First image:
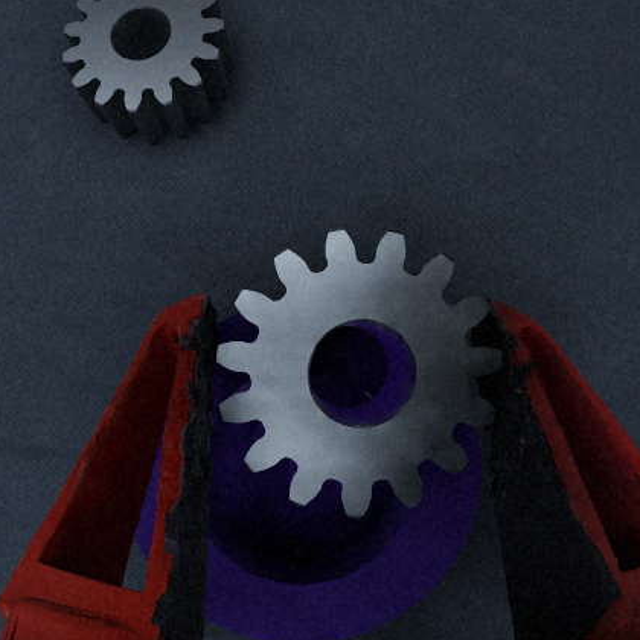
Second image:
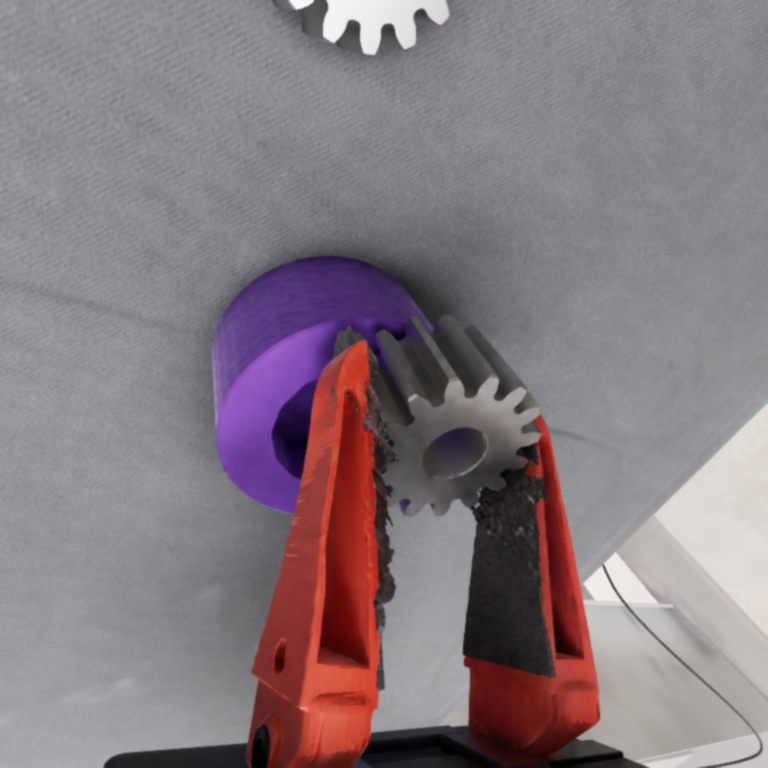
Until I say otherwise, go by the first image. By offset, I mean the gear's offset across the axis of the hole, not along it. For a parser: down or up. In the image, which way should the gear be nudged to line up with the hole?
down
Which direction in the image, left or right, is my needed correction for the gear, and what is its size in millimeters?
Left, 8 mm
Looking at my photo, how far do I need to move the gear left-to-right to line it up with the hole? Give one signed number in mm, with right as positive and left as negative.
-8 mm
